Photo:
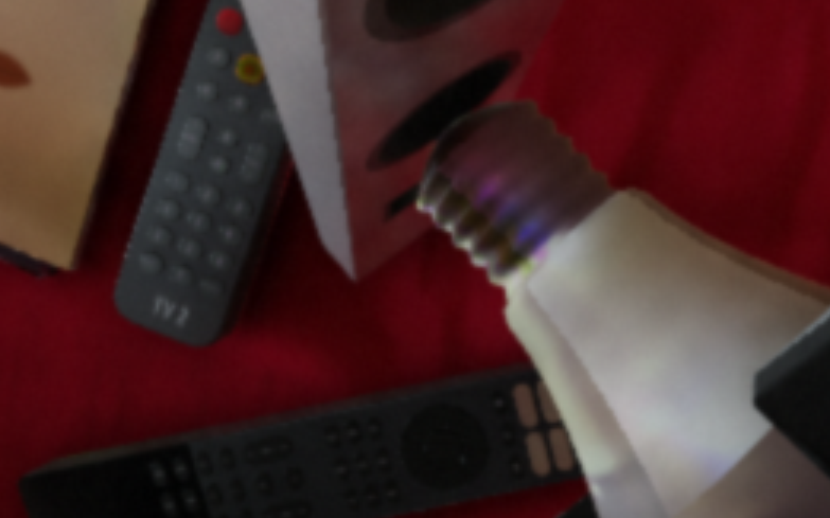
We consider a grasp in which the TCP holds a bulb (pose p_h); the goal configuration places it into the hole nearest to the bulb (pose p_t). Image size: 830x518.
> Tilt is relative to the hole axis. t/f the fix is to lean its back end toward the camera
false
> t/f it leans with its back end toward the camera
true
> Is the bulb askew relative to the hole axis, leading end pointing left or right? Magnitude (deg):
Left, 5°
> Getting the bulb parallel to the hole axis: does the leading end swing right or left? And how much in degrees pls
Right, 5°
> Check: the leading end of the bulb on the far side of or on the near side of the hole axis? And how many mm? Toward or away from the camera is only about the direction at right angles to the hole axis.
Can't tell exactly from this view: probably between 11 mm to the near side and 0 mm. A closer look or another angle would help.
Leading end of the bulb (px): (454, 130)
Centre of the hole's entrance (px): (446, 111)
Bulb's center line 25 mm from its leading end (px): (557, 236)
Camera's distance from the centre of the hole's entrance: 13.8 cm
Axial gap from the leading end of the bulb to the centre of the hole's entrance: 4 mm
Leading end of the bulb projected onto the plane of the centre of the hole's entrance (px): (438, 110)
